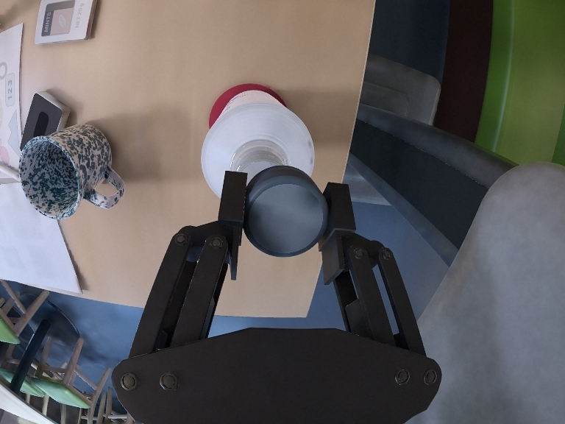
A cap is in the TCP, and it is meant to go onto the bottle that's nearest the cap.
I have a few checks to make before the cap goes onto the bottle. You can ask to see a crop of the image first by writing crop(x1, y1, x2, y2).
crop(220, 120, 360, 260)
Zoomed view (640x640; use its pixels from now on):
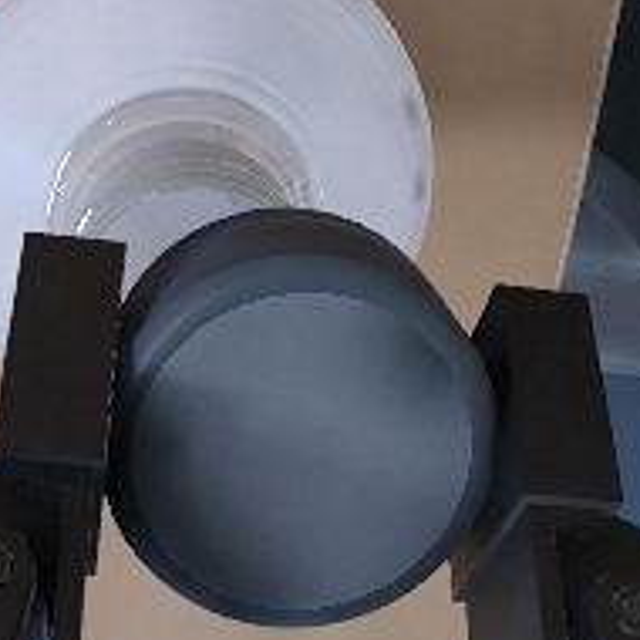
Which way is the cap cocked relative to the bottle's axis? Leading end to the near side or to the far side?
far side
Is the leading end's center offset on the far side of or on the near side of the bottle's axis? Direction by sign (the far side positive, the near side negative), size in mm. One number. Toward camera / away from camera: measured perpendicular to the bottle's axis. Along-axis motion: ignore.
2.0
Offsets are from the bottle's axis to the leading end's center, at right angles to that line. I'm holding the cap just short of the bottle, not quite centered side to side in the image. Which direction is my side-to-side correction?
Leftward.
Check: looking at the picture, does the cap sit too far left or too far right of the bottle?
Too far right
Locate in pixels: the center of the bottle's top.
(192, 299)
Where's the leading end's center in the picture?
(281, 380)
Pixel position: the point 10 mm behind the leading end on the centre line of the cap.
(292, 422)
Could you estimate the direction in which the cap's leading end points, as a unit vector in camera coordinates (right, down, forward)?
[-0.10, -0.36, 0.93]
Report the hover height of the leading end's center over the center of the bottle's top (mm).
17.2
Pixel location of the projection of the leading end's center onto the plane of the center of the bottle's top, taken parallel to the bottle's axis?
(260, 303)
